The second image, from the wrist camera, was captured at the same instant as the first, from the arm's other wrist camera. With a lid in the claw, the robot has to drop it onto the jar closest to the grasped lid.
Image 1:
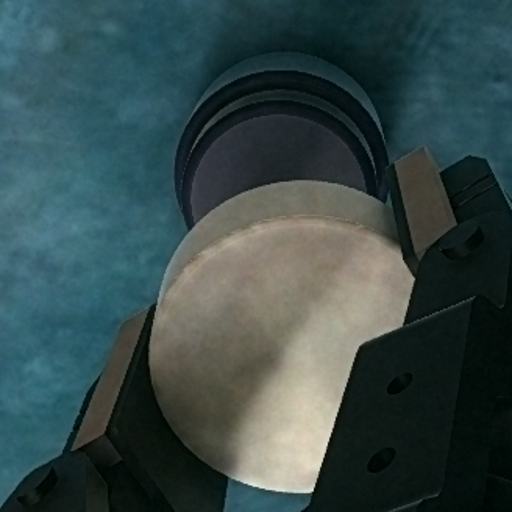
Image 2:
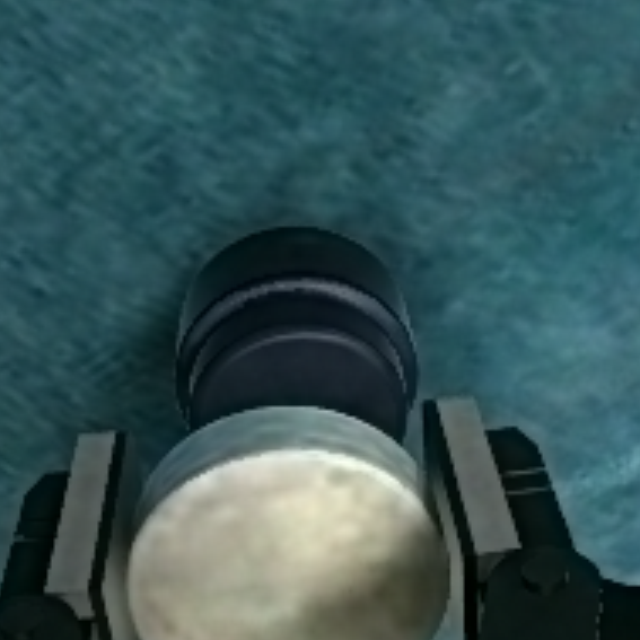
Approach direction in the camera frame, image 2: [0.04, -0.35, 0.93]
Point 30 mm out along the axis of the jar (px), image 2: [303, 544]
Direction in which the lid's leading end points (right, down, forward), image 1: [-0.05, -0.23, 0.97]
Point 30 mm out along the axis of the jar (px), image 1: [270, 269]
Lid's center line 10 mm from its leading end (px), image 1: [303, 350]

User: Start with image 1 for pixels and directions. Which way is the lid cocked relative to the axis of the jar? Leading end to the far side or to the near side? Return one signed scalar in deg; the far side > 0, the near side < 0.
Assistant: -5

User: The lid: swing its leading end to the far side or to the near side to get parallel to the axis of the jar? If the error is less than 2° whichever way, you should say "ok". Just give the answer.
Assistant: Far side
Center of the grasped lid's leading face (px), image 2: [286, 539]
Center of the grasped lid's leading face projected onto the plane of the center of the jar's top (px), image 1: [305, 221]
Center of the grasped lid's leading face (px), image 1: [301, 311]
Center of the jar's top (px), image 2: [298, 425]
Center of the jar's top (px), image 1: [278, 200]

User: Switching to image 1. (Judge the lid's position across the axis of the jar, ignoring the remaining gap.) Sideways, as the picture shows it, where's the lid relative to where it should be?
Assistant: Too far right

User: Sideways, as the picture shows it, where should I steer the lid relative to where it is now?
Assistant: Further left

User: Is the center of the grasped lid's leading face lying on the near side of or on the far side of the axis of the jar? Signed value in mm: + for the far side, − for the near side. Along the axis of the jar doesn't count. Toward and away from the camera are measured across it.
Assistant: +3.5

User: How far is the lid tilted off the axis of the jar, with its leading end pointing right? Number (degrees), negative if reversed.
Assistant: -2

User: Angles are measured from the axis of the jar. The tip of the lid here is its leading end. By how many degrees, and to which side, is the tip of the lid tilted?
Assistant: 2° to the left
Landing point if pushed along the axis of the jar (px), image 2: [282, 395]
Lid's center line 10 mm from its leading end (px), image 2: [287, 582]
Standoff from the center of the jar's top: 35.8 mm

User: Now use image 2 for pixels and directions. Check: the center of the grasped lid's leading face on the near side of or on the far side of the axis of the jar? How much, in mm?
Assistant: Near side, 5.6 mm

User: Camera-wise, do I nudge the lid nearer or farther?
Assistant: farther

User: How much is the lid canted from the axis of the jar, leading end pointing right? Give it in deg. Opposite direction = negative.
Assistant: 0

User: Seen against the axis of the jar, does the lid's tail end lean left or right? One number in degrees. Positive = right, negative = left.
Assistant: 0
